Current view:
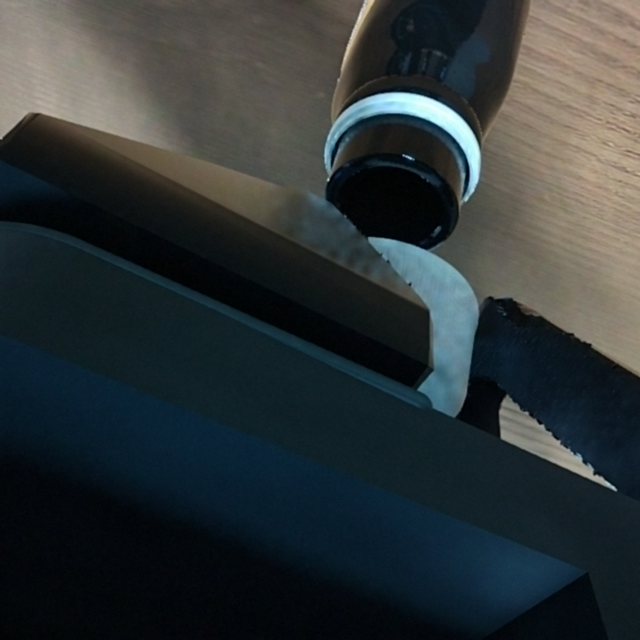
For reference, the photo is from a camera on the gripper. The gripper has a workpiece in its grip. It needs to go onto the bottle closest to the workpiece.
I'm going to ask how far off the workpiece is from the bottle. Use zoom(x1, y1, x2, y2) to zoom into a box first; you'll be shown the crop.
zoom(170, 80, 540, 450)
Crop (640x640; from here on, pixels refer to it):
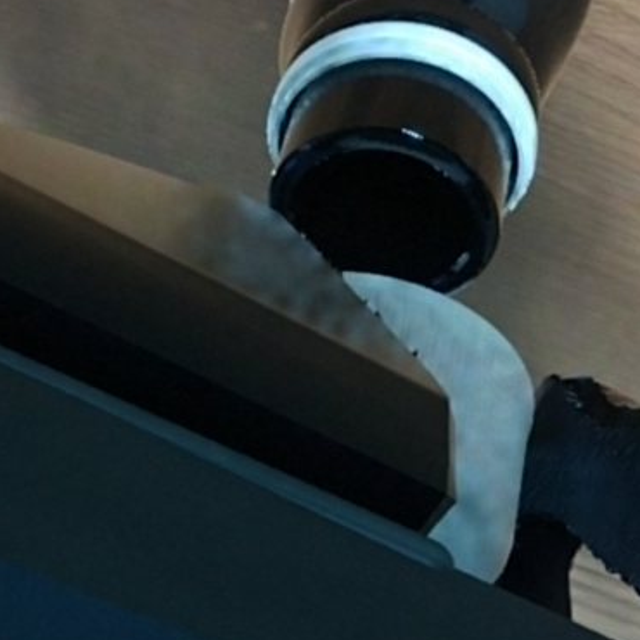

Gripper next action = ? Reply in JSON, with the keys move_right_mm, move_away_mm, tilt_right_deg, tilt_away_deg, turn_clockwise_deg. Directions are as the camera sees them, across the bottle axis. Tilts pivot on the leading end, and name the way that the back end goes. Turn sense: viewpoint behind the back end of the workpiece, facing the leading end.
{"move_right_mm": -2.1, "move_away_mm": 1.9, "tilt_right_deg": 1, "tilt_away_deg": 0, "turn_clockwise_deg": 0}
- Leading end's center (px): (365, 389)
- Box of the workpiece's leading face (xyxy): [206, 269, 534, 487]
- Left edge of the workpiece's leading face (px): (206, 352)
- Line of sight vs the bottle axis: 43.2 degrees
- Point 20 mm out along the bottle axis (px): (345, 371)
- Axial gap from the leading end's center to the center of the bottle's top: 23.2 mm
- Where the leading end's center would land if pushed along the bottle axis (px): (403, 216)
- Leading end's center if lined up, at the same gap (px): (339, 397)
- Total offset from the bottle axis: 2.9 mm
